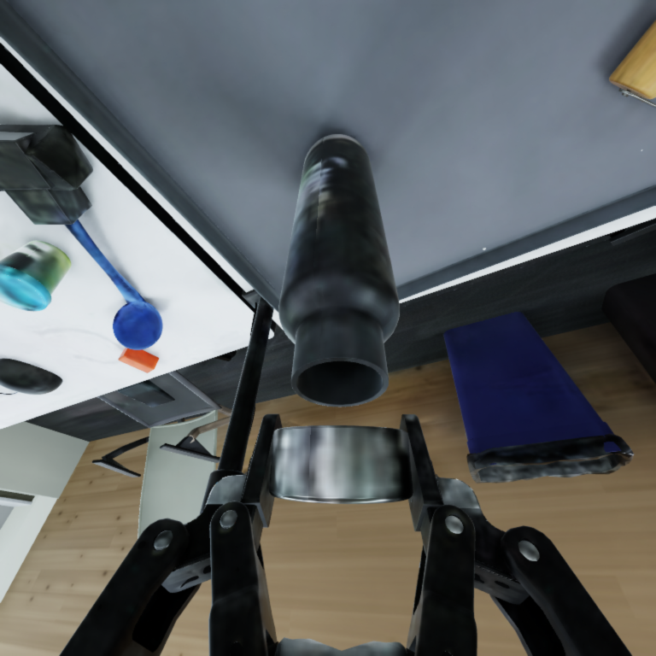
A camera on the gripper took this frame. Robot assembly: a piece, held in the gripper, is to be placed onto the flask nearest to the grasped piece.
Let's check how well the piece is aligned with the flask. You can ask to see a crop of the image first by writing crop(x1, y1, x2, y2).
crop(200, 270, 450, 520)
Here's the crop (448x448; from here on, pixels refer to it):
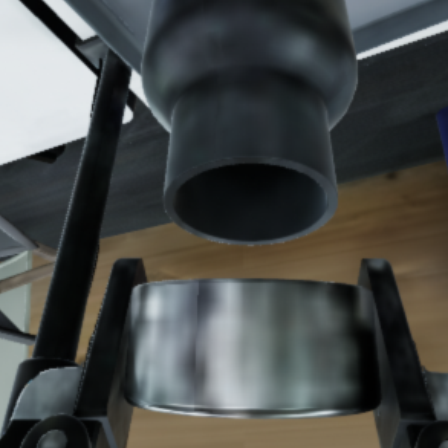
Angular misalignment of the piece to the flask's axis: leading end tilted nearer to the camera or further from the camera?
Nearer
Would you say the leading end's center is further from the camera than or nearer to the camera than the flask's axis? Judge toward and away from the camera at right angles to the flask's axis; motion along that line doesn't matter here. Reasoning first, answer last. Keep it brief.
Leading end at (251, 290), flask at (250, 207)
Gap along the axis ≈ 24.5 mm
Pushed straight on, it lands at (249, 200)
Its miss has a component of 6.5 px nearer to the camera
Scale that way ≈ 1.85 px/mm
Offset = 6.5 / 1.85 = 3.5 mm
=> Nearer
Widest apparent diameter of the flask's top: 175 px
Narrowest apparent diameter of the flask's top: 89 px
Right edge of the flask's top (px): (338, 206)
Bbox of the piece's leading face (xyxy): [133, 277, 371, 298]
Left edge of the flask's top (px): (162, 207)
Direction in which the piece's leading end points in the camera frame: [0.01, -0.91, 0.41]
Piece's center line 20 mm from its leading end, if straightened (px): (252, 382)
